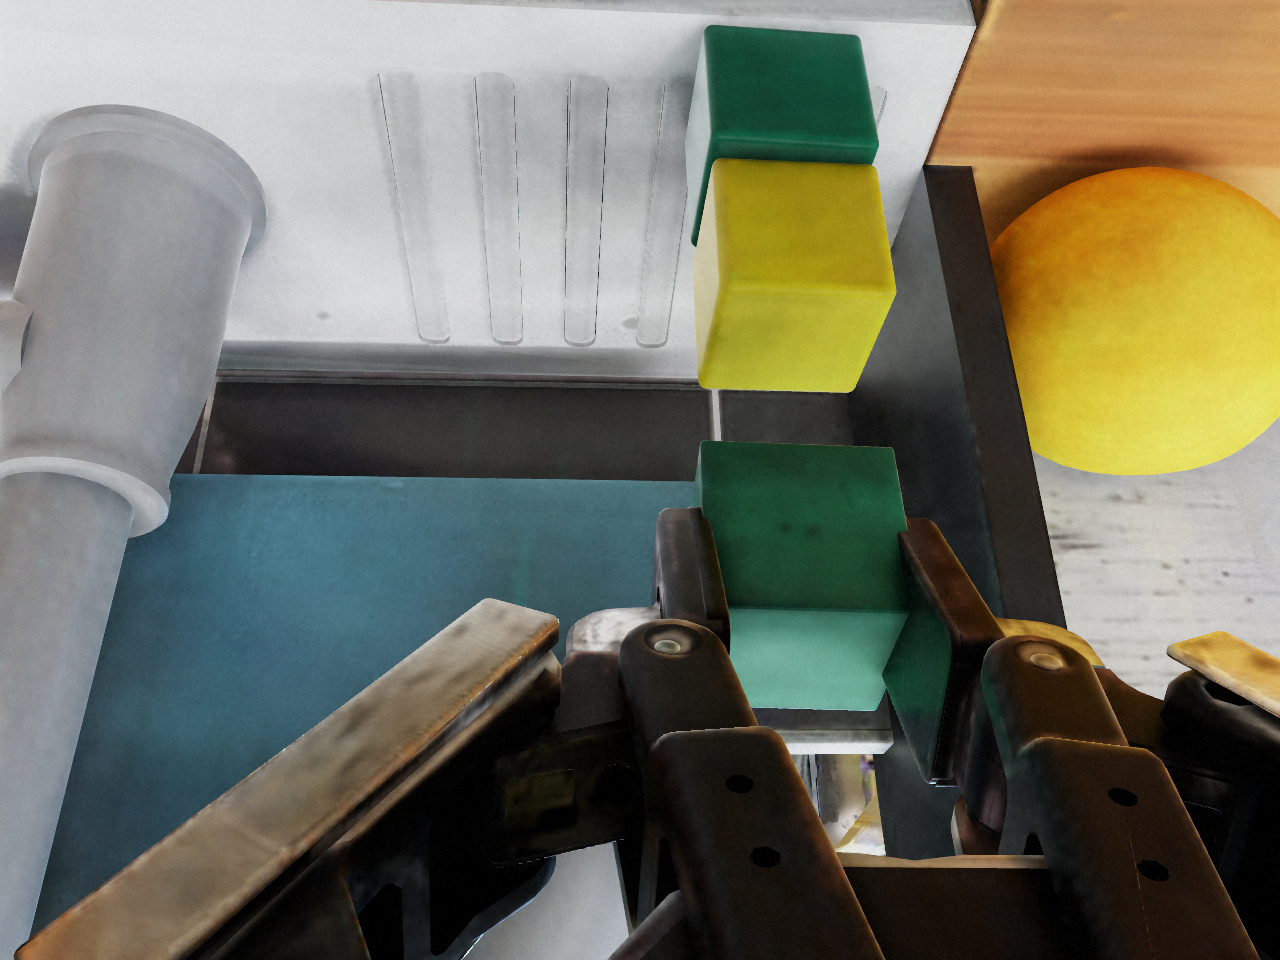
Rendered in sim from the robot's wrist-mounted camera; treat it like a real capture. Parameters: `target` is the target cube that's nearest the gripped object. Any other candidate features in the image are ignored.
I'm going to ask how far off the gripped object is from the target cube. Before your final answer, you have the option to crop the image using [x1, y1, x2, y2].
[440, 320, 980, 860]
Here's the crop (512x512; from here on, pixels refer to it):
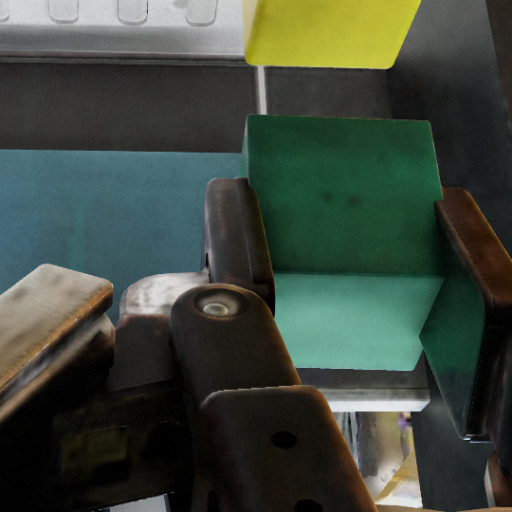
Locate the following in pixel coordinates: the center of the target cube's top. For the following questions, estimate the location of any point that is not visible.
(333, 25)
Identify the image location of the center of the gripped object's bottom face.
(325, 171)
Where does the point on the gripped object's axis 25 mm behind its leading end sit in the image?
(337, 300)
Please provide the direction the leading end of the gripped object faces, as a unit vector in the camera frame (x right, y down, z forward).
[0.01, -0.78, 0.62]
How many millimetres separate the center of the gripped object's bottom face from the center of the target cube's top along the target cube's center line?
29.5 mm
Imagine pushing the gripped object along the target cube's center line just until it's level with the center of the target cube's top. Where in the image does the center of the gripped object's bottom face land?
(311, 28)
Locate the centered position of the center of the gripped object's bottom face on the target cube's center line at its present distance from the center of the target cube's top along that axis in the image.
(349, 169)
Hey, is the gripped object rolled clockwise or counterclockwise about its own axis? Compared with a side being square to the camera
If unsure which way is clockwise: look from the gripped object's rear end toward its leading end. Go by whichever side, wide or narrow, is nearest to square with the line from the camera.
clockwise
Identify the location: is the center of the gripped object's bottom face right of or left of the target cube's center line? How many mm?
left, 4.0 mm
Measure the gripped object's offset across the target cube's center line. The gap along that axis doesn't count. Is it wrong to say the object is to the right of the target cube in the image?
Yes
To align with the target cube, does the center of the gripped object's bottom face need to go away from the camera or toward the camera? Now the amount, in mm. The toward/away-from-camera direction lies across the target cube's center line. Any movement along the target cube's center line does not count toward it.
toward, 0.1 mm
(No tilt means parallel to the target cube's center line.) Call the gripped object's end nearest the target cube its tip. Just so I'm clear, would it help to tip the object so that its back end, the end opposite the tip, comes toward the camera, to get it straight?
No
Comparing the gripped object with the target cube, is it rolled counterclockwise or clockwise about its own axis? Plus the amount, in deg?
counterclockwise, 2 deg
